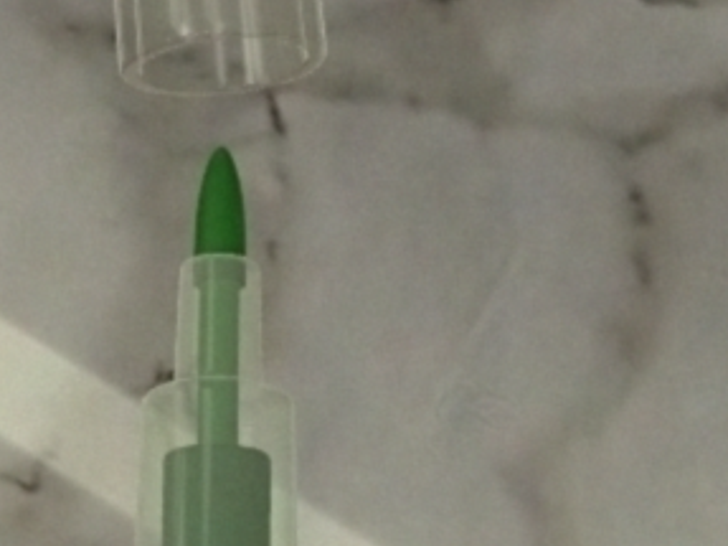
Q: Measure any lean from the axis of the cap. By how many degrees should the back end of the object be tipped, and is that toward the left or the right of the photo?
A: 6°, toward the right.
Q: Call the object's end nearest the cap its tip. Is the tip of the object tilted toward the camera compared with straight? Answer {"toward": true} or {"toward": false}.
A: {"toward": false}
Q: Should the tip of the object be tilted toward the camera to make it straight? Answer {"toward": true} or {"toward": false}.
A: {"toward": true}
